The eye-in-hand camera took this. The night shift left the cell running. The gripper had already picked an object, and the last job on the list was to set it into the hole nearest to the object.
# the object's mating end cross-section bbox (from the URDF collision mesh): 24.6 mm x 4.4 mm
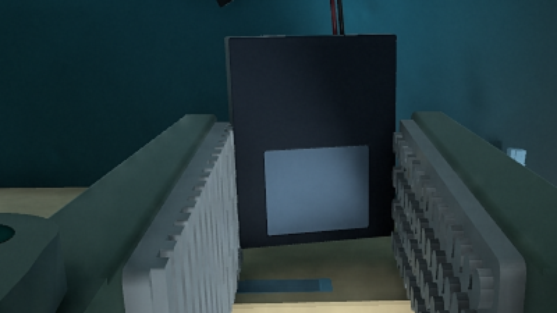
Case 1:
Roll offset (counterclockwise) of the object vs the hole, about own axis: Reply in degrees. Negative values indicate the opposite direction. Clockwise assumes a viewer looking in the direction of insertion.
12

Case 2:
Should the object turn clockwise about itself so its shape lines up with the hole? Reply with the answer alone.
yes

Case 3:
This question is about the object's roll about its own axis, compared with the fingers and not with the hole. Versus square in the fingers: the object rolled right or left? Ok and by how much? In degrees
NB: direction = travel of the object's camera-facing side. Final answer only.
right, 13°

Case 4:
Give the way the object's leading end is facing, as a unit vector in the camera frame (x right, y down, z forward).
[0.01, 0.94, 0.34]

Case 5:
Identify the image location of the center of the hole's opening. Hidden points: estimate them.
[234, 286]

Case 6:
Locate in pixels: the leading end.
[316, 238]

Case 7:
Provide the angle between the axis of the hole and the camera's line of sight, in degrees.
73°

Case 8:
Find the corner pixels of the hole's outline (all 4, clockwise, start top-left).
[150, 282], [320, 279], [322, 291], [143, 294]

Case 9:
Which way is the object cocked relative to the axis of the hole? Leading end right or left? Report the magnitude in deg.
right, 1°

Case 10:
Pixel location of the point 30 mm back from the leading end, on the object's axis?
[311, 38]

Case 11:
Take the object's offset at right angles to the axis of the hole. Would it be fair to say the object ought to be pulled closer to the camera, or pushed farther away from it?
pulled

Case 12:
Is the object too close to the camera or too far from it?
Too far

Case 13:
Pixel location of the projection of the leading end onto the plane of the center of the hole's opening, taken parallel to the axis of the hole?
[316, 272]
